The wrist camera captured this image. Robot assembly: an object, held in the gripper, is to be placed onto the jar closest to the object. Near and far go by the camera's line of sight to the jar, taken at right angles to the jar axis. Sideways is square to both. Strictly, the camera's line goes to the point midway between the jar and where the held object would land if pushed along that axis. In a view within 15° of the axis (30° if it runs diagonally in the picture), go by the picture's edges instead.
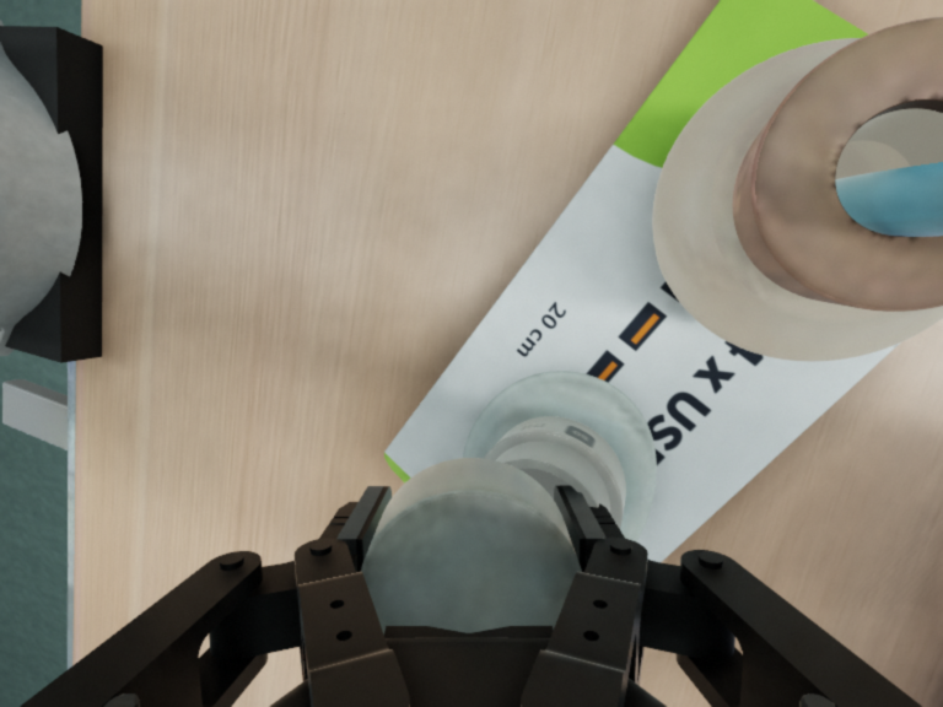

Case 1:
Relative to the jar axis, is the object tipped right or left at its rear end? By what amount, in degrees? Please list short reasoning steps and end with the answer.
Leading end at (472, 550)
20 mm back along its center line: (471, 592)
If it were straight, that would be at (444, 591)
The difference has a component of 23.9 px right
At about 4.27 px/mm, that's 23.9 / 4.27 = 5.6 mm
Its rear end leans asin(5.6 / 20) = 16° that way, so its leading end points left
Answer: right, 16°
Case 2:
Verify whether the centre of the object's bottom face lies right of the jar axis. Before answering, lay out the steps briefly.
Leading end at (472, 550), jar at (532, 527)
Gap along the axis ≈ 22.6 mm
Pushed straight on, it lands at (495, 515)
Its miss has a component of 37.9 px left
Scale that way ≈ 3.28 px/mm
Offset = 37.9 / 3.28 = 11.6 mm
Answer: no
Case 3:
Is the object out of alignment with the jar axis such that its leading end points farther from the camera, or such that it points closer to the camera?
farther
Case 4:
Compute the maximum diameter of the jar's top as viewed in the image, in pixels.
149 px
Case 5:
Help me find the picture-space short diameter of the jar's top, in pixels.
126 px
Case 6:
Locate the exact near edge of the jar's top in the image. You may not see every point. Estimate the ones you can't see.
(566, 470)
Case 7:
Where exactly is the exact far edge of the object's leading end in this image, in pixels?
(431, 629)
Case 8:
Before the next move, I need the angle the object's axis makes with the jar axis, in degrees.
19°
